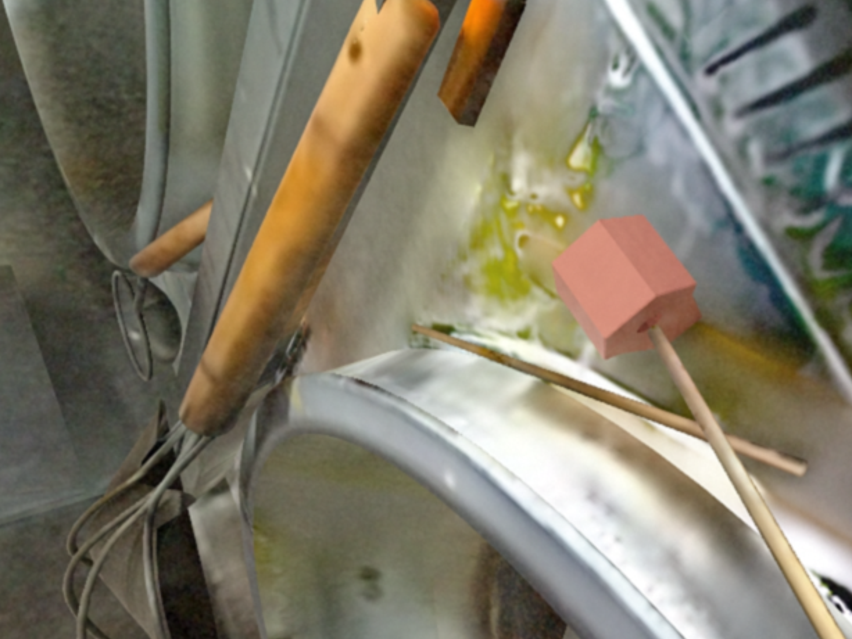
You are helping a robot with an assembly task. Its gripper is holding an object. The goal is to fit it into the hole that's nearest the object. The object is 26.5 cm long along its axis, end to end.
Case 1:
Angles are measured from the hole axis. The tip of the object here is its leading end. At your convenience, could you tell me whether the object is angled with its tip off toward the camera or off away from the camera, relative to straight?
Away

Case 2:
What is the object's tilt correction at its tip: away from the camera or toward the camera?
The tip needs 11° toward the camera.

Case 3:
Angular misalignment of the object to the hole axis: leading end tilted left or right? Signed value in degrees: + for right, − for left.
6
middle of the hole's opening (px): (649, 323)
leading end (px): (652, 328)
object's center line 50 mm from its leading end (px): (733, 468)
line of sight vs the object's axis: 64°
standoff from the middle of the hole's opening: 1.7 mm
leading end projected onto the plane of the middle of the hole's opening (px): (649, 323)
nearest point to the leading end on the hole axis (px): (652, 327)
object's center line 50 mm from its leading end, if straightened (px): (749, 459)
